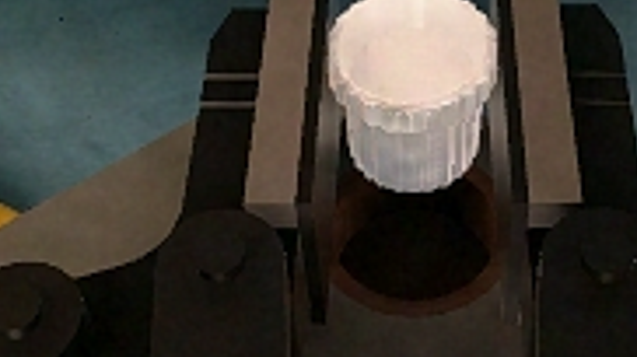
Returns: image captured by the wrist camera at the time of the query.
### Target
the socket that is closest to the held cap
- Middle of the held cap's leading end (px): (413, 143)
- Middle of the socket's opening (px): (414, 229)
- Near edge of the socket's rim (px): (415, 300)
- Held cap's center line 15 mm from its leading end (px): (411, 60)
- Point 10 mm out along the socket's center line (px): (413, 182)
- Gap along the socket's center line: 11 mm
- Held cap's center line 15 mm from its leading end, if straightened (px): (412, 60)
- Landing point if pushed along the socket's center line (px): (414, 198)
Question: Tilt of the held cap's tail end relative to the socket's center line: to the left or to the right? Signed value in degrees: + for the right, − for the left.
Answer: -0.2
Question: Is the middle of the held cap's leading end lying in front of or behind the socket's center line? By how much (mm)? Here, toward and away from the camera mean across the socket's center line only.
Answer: Behind, 5 mm
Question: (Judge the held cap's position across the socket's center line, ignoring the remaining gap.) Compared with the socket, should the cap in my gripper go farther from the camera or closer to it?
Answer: It should go closer to the camera.
